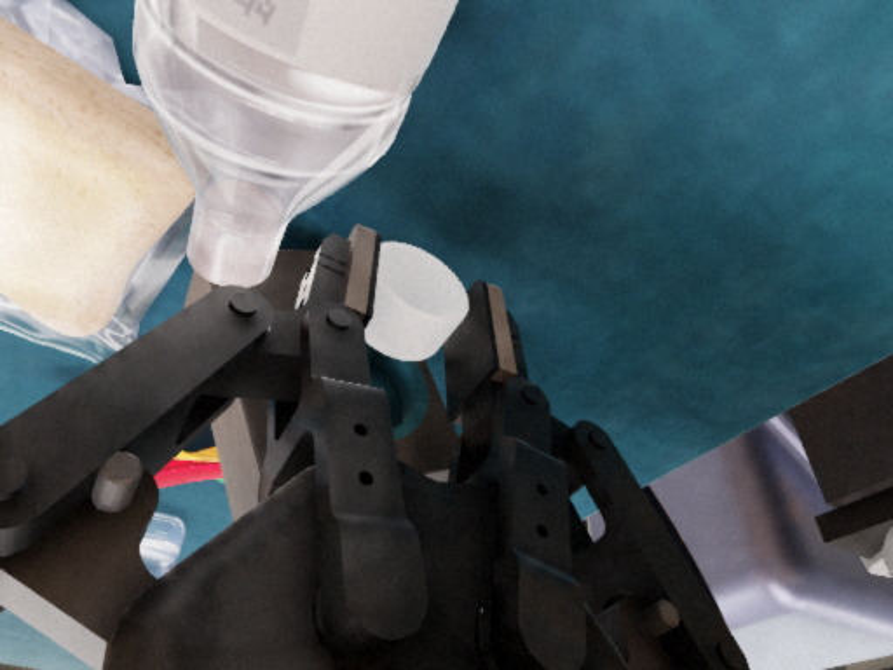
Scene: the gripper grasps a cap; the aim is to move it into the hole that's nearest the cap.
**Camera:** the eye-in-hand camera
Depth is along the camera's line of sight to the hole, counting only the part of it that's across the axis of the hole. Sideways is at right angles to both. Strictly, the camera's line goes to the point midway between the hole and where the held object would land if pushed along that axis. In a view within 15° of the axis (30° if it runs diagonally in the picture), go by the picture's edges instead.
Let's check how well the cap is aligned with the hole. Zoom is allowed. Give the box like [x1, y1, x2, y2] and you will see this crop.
[230, 260, 480, 510]
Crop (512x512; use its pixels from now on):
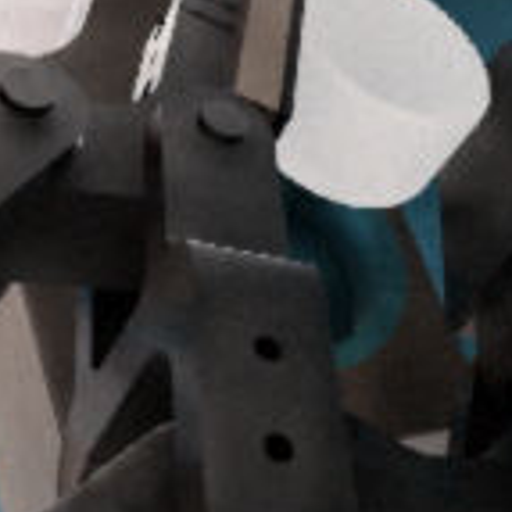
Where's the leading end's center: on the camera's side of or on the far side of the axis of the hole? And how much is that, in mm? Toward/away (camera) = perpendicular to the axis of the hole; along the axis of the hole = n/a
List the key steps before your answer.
Leading end at (331, 129), hole at (284, 249)
Gap along the axis ≈ 23.7 mm
Pushed straight in, it lands at (269, 219)
Its miss has a component of 15.9 px away from the camera
Scale that way ≈ 5.05 px/mm
Offset = 15.9 / 5.05 = 3.1 mm
Final answer: 3.1 mm to the far side
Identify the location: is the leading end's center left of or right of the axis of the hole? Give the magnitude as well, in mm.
4.5 mm left
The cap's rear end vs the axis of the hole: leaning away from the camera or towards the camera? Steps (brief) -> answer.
If it were straight, the cap would be seen about 45° from end-on
It's seen about 54° from end-on
Its rear end leans 54 - 45 = 9° away from the camera, so its leading end points towards the camera
Final answer: Away
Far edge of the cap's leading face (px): (367, 81)
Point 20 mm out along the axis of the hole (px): (337, 175)
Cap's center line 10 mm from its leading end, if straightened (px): (361, 86)
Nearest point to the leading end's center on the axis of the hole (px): (348, 161)
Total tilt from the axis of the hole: 8°
